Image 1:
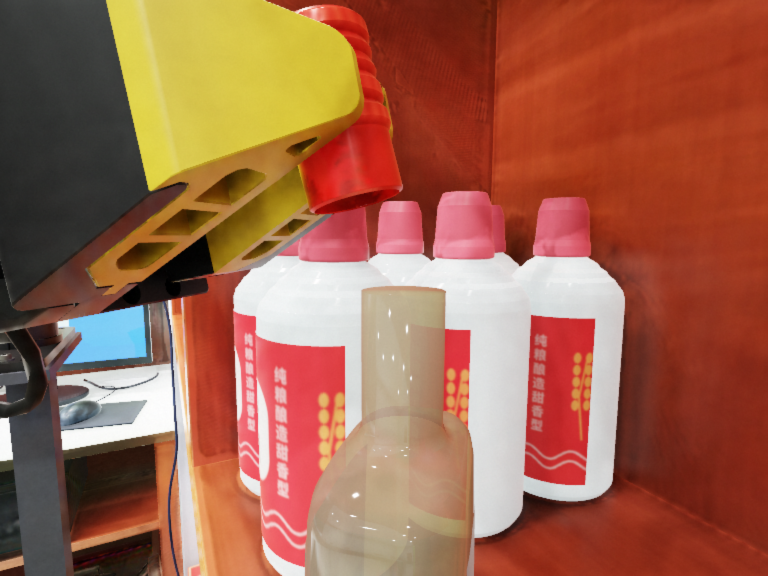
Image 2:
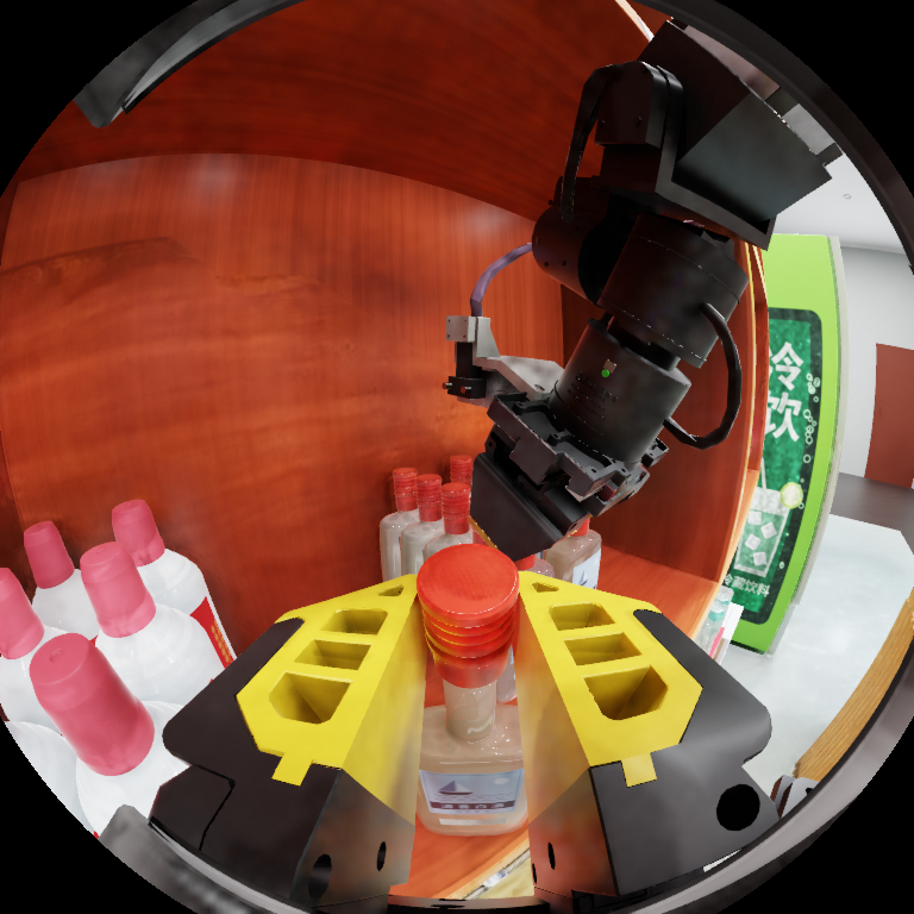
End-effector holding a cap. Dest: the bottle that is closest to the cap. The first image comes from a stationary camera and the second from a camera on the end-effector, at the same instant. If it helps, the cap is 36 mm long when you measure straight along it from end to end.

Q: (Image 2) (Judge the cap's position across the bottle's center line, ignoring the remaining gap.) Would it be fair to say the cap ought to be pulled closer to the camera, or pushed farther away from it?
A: pushed
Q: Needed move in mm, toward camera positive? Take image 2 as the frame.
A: -10.3 mm
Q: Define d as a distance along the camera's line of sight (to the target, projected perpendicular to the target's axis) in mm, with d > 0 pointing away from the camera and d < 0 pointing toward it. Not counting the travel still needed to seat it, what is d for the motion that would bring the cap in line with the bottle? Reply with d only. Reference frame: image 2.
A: 10.3
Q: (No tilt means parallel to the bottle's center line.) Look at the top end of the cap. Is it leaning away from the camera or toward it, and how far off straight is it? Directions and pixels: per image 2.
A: Toward the camera, 15 degrees
